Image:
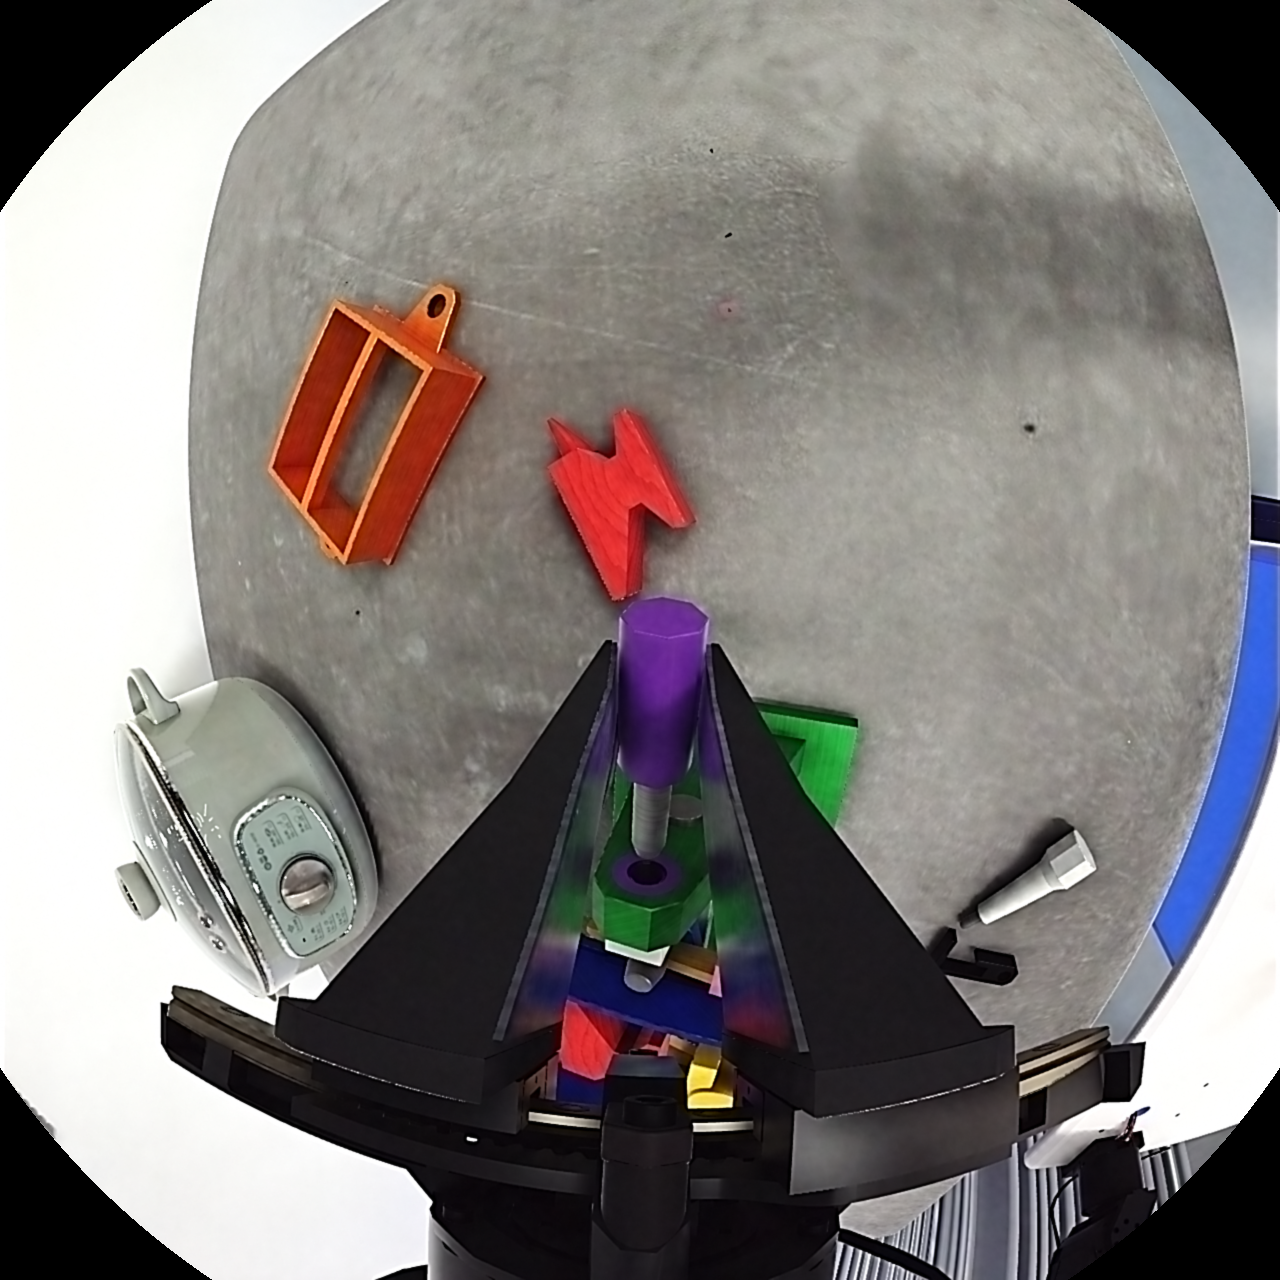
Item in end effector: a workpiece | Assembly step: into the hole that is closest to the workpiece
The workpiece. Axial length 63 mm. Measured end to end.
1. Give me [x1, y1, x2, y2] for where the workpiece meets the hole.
[540, 740, 780, 980]
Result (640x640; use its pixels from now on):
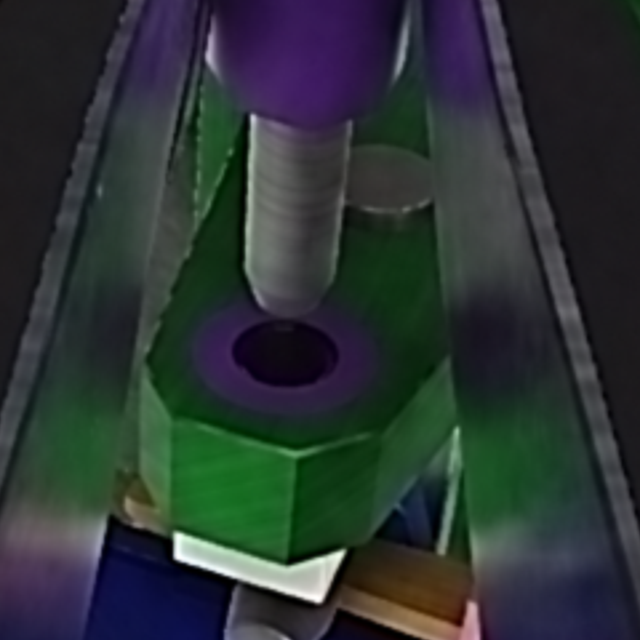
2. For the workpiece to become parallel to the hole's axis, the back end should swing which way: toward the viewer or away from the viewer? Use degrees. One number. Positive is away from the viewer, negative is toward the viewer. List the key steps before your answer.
If it were straight, the workpiece would be seen about 53° from end-on
It's seen about 37° from end-on
Its back end leans 53 - 37 = 16° toward the viewer, so its leading end points away from the viewer
=> +16
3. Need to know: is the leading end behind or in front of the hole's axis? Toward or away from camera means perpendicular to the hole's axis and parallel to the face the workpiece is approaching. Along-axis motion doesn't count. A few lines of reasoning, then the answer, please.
Leading end at [288, 293], hole at [285, 354]
Gap along the axis ≈ 10.2 mm
Pushed straight in, it lands at [283, 377]
Its miss has a component of 23.5 px toward the viewer
Scale that way ≈ 6.57 px/mm
Offset = 23.5 / 6.57 = 3.6 mm
=> in front
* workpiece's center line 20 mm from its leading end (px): [299, 144]
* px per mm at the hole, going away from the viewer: 6.4
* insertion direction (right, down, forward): [-0.04, 0.97, 0.25]
